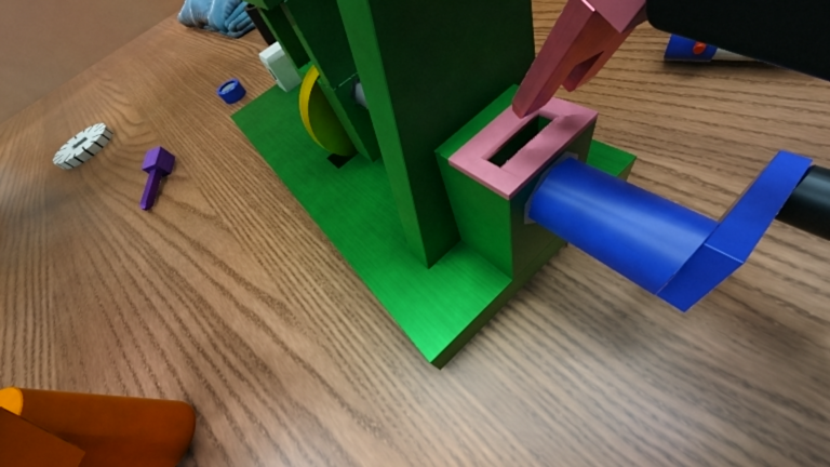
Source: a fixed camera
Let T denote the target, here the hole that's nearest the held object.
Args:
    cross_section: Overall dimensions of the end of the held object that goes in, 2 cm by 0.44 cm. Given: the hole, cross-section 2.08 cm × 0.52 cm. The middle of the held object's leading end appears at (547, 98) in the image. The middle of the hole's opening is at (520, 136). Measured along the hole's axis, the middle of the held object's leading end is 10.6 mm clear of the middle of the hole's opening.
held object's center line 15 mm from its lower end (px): (594, 32)
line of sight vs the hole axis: 48.6 degrees
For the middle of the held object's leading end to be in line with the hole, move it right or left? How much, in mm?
left, 5.4 mm
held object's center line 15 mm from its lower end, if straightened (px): (553, 21)
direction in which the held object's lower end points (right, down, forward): [-0.10, 0.31, 0.95]
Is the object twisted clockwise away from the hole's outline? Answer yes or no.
Yes
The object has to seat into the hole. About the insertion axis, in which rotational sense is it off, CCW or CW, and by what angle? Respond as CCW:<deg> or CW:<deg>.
CW:7.5
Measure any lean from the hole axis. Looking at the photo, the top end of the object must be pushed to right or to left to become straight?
left
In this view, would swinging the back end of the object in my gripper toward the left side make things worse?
No
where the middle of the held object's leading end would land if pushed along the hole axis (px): (544, 136)
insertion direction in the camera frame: [0.28, 0.52, 0.80]
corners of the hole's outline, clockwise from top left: (483, 157), (539, 108), (557, 115), (500, 166)
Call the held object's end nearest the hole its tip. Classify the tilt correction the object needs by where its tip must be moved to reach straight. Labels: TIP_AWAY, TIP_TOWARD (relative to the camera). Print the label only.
TIP_TOWARD
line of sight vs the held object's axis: 49.8 degrees
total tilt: 26.7 degrees
